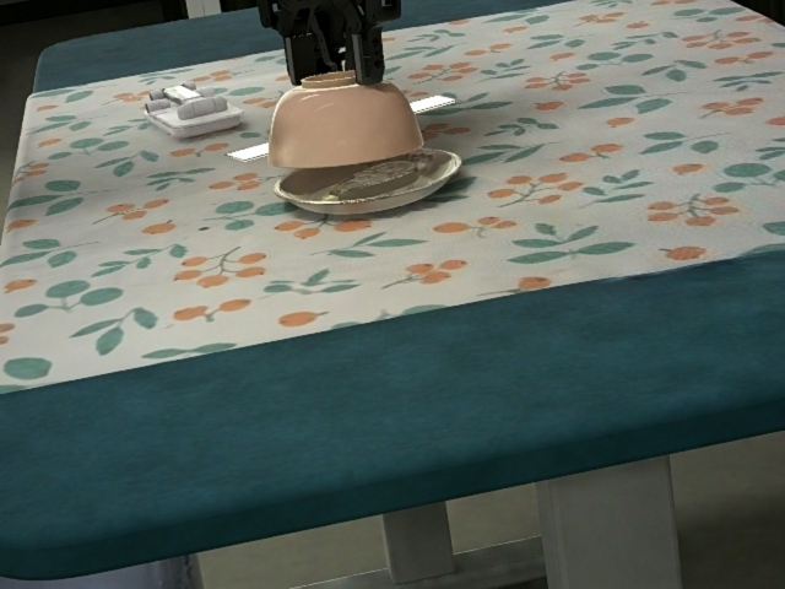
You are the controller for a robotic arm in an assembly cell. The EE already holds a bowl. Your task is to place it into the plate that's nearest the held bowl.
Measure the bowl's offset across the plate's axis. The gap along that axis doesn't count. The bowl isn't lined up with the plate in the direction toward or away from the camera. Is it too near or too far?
Too far
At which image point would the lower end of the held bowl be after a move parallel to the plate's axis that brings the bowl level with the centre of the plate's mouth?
(348, 168)
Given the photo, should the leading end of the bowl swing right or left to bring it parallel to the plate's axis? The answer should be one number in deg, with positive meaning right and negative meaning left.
1.5
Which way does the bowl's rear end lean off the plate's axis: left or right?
right
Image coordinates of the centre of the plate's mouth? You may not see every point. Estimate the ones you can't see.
(367, 173)
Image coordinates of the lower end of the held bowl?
(345, 153)
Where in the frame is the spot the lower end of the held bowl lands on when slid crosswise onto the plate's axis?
(365, 158)
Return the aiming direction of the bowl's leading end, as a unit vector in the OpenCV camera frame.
[0.12, 0.97, 0.23]
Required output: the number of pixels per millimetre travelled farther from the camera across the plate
0.3
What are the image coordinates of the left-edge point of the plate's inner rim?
(279, 187)
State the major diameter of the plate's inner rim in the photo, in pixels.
178 px
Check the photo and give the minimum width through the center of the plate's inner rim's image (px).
46 px
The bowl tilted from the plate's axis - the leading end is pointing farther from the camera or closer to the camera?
closer
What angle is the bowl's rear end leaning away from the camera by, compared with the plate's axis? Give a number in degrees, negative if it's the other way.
5.7
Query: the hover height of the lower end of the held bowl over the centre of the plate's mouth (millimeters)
12.0 mm
